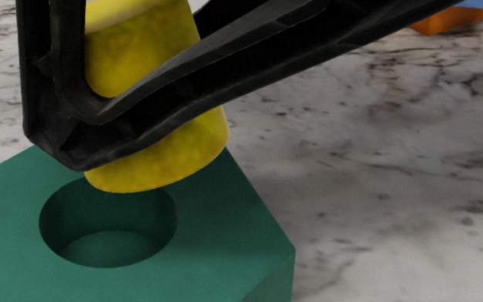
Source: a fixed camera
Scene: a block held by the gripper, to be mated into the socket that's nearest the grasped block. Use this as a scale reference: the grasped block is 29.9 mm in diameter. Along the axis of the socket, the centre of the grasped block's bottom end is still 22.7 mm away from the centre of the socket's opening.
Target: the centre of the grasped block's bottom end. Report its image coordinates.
(157, 153)
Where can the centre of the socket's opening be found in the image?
(108, 216)
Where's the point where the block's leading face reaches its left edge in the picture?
(86, 175)
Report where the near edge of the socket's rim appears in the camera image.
(108, 268)
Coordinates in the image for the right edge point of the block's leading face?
(230, 130)
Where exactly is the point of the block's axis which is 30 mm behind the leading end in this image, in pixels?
(107, 14)
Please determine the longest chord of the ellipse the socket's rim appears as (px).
139 px
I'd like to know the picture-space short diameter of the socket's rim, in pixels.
94 px
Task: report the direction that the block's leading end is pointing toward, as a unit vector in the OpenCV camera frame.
[0.34, 0.91, 0.25]
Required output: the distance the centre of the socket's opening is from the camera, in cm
15.8 cm
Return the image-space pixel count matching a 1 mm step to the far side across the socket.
3.0
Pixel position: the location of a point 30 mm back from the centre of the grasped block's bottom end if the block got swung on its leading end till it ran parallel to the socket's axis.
(154, 16)
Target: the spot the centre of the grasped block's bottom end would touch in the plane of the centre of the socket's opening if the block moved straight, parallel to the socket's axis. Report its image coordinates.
(159, 240)
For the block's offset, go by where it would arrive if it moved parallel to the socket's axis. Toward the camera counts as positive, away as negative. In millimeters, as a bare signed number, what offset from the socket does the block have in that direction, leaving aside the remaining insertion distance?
8.2
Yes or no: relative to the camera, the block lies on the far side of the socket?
No
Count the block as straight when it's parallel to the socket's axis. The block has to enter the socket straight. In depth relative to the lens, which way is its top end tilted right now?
Away from the lens
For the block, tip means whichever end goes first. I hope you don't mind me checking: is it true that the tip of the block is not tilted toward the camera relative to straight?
No
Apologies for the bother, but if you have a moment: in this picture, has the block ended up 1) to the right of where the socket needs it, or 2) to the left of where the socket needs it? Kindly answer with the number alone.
1
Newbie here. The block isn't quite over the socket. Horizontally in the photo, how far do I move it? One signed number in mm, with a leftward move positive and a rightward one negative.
+11.0 mm
